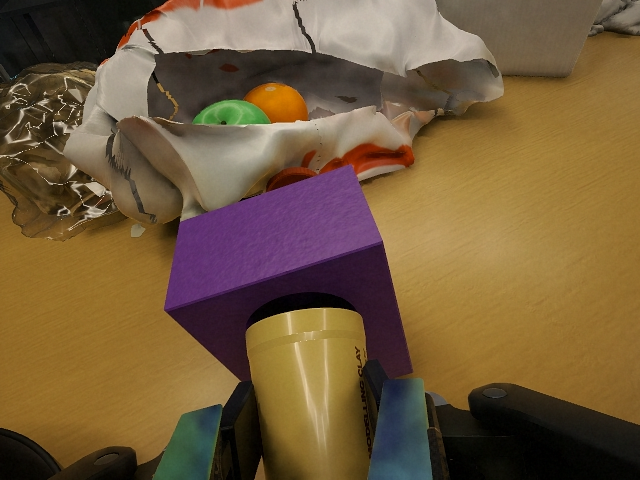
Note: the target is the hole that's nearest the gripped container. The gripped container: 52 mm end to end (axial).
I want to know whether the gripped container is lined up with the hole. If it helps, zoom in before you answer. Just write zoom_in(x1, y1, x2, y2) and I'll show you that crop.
zoom_in(100, 90, 490, 480)
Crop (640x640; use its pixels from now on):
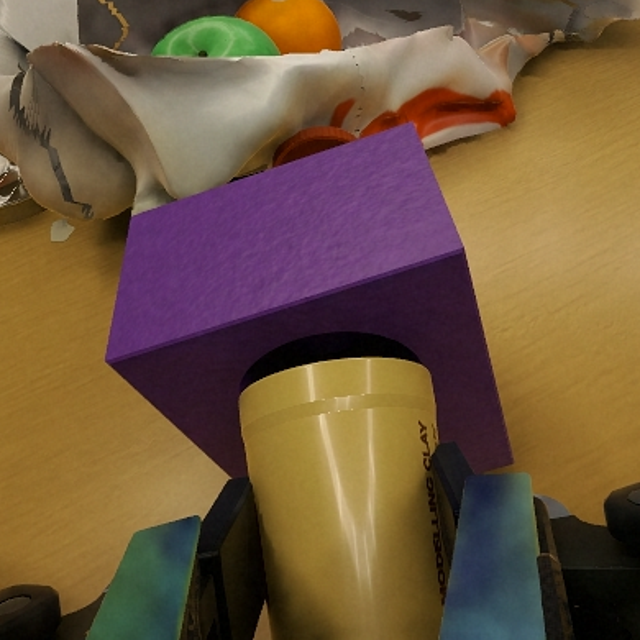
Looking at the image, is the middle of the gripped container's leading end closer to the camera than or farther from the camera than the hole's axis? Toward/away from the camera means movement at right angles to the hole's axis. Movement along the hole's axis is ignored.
Closer
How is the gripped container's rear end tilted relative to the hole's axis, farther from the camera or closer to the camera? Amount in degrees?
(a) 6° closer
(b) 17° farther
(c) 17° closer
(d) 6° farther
b
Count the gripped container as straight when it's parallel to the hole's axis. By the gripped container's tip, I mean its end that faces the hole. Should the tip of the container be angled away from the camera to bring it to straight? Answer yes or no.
yes
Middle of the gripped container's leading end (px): (336, 390)
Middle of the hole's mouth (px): (334, 392)
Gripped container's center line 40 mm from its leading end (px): (361, 581)
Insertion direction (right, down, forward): [-0.16, -0.68, 0.71]
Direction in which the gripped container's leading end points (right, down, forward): [-0.15, -0.86, 0.48]
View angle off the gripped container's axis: 74°
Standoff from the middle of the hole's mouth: 7 mm
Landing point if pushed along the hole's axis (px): (333, 366)
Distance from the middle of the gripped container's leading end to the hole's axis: 11 mm
